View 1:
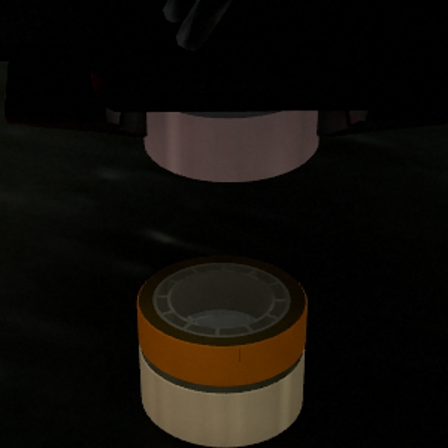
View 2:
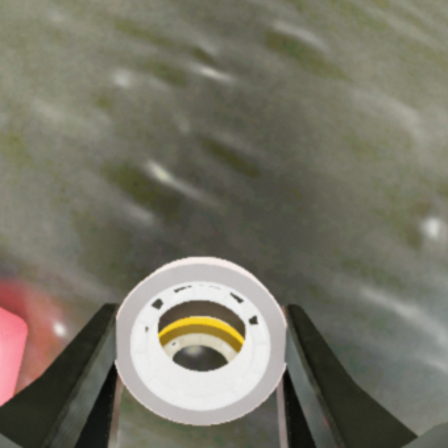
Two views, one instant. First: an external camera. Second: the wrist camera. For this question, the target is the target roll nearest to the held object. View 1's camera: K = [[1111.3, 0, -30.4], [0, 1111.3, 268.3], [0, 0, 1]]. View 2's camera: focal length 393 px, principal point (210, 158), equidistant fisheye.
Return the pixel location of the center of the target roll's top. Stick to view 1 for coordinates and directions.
(220, 298)
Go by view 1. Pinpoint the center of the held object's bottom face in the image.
(230, 141)
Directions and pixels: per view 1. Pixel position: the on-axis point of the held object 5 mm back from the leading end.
(230, 123)
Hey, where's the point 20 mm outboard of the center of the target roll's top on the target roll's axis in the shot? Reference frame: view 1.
(220, 230)
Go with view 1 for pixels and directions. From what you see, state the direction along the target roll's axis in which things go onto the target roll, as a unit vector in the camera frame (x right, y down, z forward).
[0.12, 0.85, 0.52]
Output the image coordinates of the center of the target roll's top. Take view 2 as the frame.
(198, 376)
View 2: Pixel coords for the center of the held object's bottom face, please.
(201, 331)
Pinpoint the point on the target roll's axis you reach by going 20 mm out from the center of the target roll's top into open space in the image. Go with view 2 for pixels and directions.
(195, 395)
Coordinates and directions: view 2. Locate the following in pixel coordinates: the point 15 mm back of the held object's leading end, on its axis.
(200, 346)
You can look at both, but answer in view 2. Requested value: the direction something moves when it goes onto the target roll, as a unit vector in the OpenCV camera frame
[0.01, 0.21, 0.98]
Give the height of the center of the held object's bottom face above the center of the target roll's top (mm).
32 mm
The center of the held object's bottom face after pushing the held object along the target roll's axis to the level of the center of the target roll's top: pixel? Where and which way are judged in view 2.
(204, 311)
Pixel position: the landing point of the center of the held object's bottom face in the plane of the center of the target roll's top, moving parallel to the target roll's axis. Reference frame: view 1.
(229, 246)
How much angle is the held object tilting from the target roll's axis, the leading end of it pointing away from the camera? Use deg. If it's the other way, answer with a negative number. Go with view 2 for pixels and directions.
-2
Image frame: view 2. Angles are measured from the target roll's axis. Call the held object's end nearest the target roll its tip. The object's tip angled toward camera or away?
toward
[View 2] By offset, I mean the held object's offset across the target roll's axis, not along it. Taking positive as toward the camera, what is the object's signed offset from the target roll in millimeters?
+26 mm
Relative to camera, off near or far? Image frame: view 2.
Near
